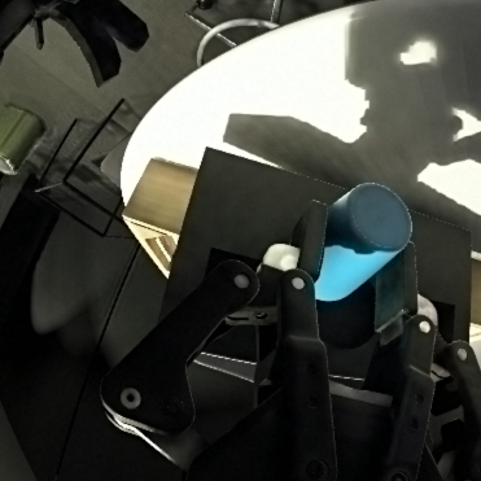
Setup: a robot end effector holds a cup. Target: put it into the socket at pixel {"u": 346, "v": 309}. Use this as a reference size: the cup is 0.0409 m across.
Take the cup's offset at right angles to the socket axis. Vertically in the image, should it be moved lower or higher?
Lower
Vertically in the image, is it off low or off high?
High
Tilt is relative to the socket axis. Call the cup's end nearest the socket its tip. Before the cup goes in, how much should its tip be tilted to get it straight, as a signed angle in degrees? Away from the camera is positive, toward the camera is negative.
+3°
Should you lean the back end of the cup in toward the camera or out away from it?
toward
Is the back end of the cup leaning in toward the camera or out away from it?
away
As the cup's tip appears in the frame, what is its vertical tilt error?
Tip tilted down
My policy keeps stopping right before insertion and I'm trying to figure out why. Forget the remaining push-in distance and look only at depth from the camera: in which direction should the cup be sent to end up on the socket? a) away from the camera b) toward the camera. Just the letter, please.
a
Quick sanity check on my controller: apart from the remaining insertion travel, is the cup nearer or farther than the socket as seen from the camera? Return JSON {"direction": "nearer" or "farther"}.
{"direction": "nearer"}
